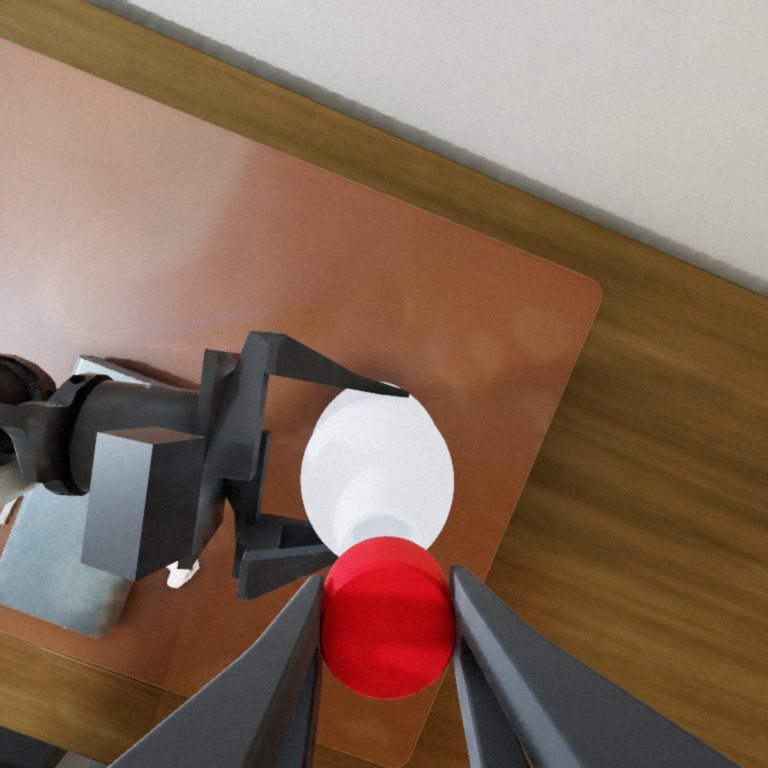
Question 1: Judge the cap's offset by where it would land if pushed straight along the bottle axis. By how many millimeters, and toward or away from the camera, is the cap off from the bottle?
3.1 mm away from the camera.
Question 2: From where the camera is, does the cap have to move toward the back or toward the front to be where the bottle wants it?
front
